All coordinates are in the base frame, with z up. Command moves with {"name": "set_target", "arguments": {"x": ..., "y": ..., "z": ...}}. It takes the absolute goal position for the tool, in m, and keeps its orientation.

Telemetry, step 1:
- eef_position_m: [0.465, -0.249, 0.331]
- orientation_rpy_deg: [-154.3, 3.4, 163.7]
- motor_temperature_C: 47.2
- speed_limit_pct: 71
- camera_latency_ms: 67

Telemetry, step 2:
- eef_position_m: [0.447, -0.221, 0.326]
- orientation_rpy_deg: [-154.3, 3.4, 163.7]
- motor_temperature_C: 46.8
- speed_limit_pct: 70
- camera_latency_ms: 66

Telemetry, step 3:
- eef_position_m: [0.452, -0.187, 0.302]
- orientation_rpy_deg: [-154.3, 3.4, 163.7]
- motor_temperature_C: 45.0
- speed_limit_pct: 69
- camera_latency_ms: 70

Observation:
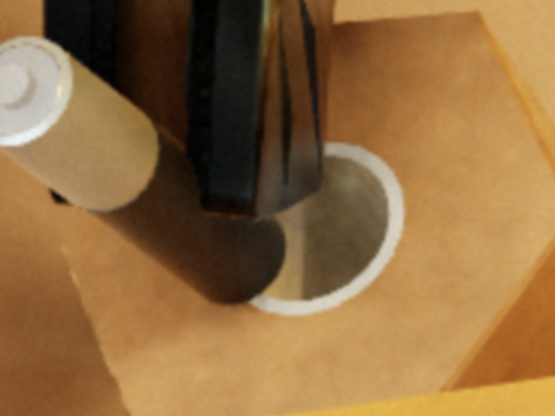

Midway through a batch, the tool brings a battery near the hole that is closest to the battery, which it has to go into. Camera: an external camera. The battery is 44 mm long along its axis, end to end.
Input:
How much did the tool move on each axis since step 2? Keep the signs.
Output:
[0.005, 0.034, -0.024]
